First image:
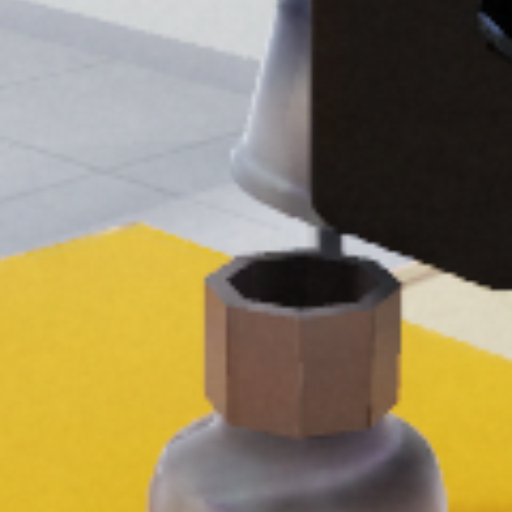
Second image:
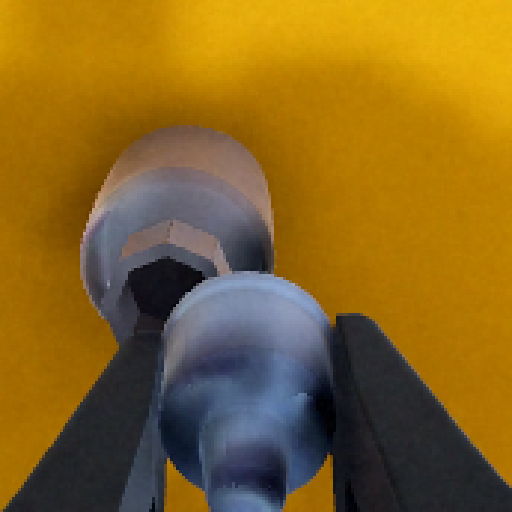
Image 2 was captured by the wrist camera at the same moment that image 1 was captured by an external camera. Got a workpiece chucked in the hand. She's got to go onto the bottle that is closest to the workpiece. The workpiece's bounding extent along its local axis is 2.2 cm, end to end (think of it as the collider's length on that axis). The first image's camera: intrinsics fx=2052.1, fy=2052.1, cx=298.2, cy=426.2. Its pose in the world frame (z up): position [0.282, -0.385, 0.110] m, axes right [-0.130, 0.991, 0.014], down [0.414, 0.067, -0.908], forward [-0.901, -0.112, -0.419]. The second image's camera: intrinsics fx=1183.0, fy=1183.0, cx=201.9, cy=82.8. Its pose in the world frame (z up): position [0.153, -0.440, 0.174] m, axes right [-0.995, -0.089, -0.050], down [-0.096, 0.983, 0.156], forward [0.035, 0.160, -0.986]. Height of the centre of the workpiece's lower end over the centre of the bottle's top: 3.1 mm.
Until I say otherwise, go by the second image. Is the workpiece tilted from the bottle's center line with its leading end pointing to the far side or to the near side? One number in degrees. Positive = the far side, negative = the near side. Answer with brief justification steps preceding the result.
Leading end at [250, 347]
20 mm back along its center line: [247, 489]
If it were straight, that would be at [247, 443]
The difference has a component of 48.0 px to the far side
At about 11.86 px/mm, that's 48.0 / 11.86 = 4.0 mm
Its back end leans asin(4.0 / 20) = 12° that way, so its leading end points to the near side
Answer: -12

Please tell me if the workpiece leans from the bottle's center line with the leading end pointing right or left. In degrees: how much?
1° left
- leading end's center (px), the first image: [351, 197]
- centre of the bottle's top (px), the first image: [302, 281]
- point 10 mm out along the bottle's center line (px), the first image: [304, 131]
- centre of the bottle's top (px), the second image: [166, 305]
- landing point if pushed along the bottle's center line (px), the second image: [250, 335]
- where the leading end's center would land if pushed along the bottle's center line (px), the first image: [350, 239]

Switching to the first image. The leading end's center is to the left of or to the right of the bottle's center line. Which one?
right
